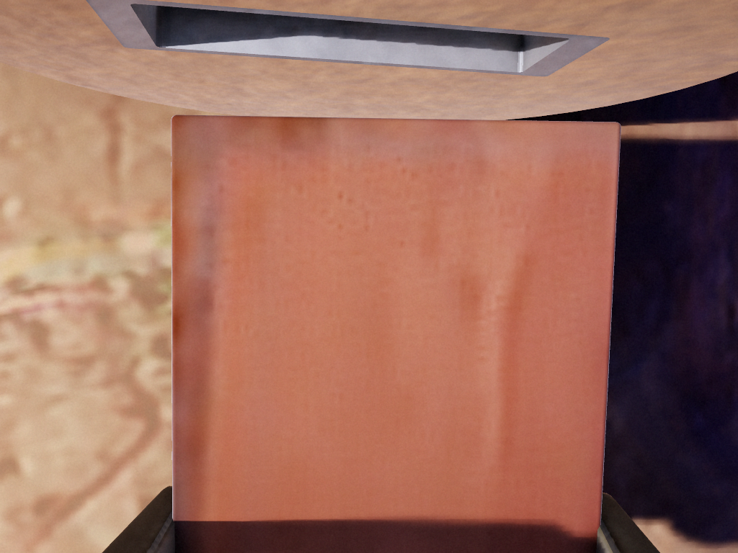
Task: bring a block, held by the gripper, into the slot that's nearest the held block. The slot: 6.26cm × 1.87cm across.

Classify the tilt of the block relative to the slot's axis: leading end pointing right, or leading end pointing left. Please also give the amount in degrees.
0 degrees
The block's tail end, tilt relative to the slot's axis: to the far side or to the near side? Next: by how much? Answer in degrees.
far side, 1 degree
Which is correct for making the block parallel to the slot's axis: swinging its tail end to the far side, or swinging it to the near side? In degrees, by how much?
near side, 1 degree
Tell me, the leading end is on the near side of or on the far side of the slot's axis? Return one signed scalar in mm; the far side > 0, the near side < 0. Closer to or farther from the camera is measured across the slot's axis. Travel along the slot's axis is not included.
-3.4
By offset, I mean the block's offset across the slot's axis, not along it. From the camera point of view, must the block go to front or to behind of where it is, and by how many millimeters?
To behind, 3.4 mm
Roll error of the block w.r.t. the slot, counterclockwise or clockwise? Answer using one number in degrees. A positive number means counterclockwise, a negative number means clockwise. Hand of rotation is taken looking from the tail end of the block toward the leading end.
10
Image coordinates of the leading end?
(393, 128)
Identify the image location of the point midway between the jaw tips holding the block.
(383, 510)
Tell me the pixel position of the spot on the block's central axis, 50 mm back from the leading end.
(386, 450)
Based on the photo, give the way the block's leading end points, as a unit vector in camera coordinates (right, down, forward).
[0.02, -1.00, -0.07]
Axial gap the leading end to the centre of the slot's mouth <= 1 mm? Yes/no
no
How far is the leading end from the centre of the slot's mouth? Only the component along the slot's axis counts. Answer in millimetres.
13.6 mm
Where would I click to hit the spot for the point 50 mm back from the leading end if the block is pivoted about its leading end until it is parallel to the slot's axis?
(384, 451)
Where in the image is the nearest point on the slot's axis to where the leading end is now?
(352, 131)
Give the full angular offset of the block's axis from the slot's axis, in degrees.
1 degree
